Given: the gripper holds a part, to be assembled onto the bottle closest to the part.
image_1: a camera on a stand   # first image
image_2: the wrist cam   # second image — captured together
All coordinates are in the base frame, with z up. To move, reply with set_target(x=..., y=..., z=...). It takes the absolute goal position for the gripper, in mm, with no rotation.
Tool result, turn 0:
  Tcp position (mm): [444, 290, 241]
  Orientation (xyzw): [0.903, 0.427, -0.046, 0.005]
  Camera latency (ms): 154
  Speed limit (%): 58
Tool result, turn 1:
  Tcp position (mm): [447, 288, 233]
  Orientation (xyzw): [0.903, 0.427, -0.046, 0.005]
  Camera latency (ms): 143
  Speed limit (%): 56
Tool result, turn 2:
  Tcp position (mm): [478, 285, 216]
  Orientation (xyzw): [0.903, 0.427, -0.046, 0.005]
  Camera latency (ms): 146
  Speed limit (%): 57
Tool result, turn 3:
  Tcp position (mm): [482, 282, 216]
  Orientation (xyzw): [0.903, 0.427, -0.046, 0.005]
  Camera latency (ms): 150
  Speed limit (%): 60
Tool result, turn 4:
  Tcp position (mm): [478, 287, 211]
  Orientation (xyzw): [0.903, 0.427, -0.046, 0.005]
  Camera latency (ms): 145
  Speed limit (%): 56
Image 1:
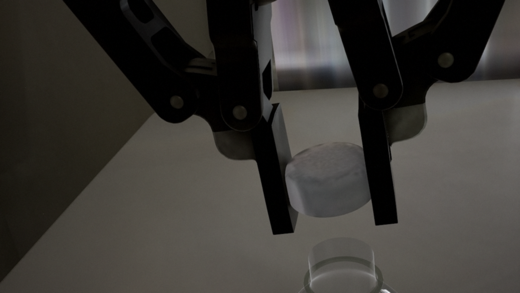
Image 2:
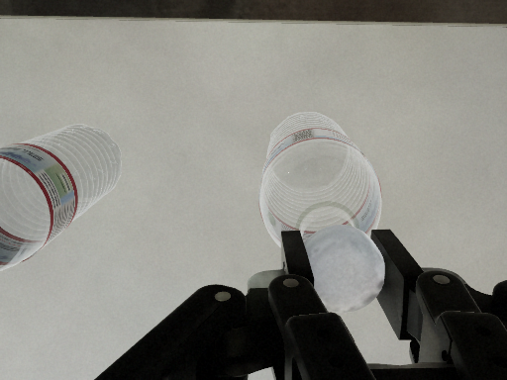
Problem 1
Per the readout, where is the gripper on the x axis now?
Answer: 478 mm

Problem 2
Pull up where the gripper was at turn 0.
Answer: [444, 290, 241]
